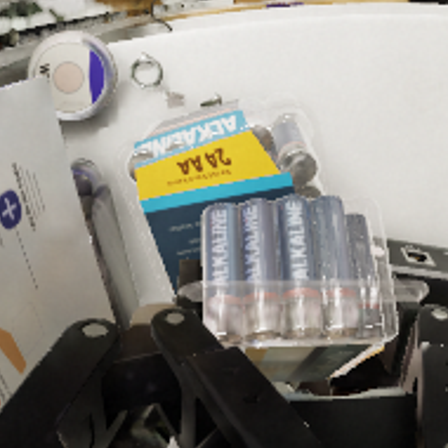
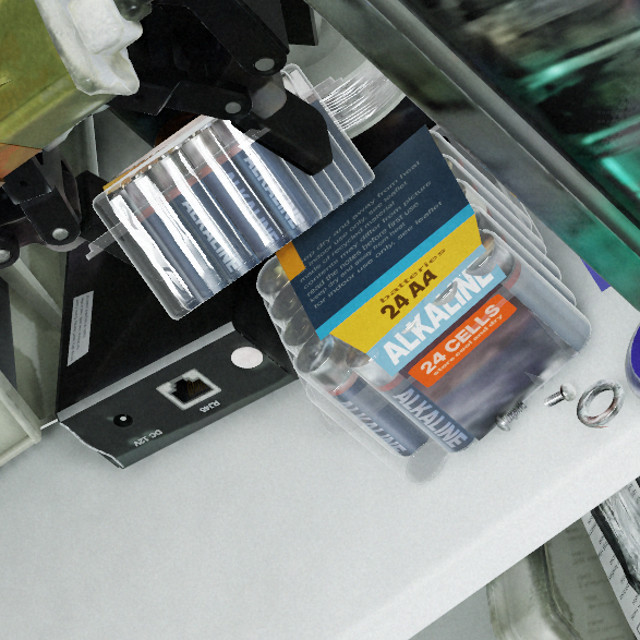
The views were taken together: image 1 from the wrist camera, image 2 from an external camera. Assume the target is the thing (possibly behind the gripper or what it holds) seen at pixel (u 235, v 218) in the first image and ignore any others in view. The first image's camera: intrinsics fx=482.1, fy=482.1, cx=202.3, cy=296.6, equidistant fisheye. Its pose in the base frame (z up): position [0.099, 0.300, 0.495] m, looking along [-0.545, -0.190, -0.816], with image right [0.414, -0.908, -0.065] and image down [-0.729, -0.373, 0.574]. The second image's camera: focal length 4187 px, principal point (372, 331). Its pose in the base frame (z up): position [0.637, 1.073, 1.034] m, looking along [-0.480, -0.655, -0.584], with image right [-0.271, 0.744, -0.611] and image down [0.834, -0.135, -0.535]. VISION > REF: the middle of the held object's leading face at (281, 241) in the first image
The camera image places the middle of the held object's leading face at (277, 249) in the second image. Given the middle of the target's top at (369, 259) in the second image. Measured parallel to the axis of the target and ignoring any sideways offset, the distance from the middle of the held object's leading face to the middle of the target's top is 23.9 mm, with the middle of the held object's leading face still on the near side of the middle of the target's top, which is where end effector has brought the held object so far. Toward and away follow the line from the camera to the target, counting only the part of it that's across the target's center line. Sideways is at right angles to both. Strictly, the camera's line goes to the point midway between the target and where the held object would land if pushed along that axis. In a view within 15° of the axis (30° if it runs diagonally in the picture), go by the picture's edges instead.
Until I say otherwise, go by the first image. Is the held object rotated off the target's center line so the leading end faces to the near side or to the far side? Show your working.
If it were straight, the held object would be seen about 29° from end-on
It's seen about 64° from end-on
Its rear end leans 64 - 29 = 35° to the far side, so its leading end points to the near side
=> near side

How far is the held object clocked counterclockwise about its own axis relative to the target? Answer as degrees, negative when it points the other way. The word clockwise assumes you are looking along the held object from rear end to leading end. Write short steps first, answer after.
Across its leading end, its midline runs from (203, 241) to (355, 241)
Matched to the target, that would run from (207, 250) to (358, 232)
So it's rolled about 16° clockwise
=> -16

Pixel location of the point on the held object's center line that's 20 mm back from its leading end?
(285, 295)

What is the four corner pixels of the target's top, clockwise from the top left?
(121, 158), (307, 112), (337, 274), (177, 306)

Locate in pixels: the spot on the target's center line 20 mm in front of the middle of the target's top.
(235, 242)

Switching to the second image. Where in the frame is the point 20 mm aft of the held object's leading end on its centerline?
(237, 193)

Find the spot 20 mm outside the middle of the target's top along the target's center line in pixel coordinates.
(327, 222)

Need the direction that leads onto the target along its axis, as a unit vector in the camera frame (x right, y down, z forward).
[0.61, 0.53, 0.58]

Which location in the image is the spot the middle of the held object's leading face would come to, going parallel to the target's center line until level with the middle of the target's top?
(327, 293)

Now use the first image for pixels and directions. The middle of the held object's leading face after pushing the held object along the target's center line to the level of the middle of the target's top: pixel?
(276, 212)
